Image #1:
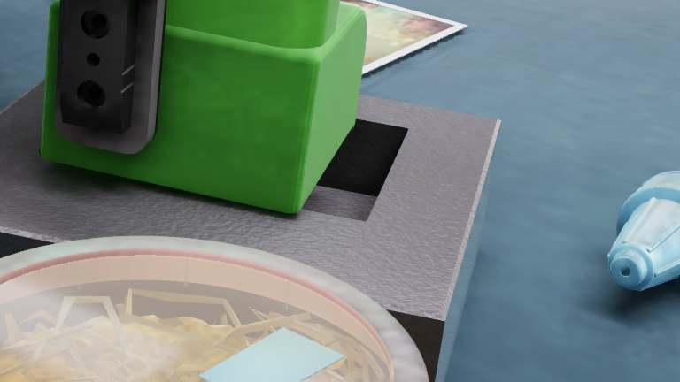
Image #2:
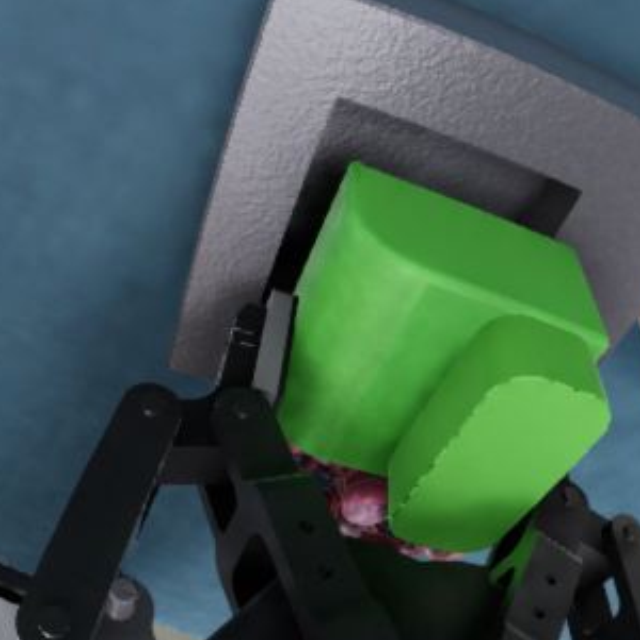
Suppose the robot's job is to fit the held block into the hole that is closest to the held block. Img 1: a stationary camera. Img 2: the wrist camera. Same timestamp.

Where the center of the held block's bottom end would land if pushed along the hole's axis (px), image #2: (417, 294)

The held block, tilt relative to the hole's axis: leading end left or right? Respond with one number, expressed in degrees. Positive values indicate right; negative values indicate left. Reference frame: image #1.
-1
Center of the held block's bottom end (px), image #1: (206, 142)
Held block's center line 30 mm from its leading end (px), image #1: (219, 27)
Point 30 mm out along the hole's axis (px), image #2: (419, 323)

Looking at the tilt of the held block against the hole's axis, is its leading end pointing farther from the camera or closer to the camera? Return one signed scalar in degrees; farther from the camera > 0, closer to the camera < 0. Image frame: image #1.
-1

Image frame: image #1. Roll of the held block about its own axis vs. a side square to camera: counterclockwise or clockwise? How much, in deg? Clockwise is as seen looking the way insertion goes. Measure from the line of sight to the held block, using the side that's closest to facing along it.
Clockwise, 15°
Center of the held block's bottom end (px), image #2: (418, 297)
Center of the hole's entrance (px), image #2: (413, 248)

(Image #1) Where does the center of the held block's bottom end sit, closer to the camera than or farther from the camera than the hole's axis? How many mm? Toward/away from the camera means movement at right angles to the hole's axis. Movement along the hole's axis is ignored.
Closer, 3.8 mm
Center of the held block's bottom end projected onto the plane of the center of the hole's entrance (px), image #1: (206, 148)
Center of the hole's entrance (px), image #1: (265, 147)
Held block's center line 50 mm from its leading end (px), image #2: (426, 437)

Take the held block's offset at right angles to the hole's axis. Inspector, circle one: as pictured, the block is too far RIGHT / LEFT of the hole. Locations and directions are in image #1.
Left

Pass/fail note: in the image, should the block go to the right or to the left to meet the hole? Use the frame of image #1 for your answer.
To the right
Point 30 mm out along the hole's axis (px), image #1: (276, 35)
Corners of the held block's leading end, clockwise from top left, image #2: (352, 158), (577, 249), (466, 404), (272, 343)
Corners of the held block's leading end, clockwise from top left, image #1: (37, 158), (132, 82), (354, 128), (296, 215)
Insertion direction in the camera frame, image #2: [0.02, -0.70, 0.72]

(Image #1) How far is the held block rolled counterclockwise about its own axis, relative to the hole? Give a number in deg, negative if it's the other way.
-1

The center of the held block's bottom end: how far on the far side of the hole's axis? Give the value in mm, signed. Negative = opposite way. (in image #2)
15.2

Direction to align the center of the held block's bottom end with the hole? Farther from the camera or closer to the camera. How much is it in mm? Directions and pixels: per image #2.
Closer, 15.2 mm
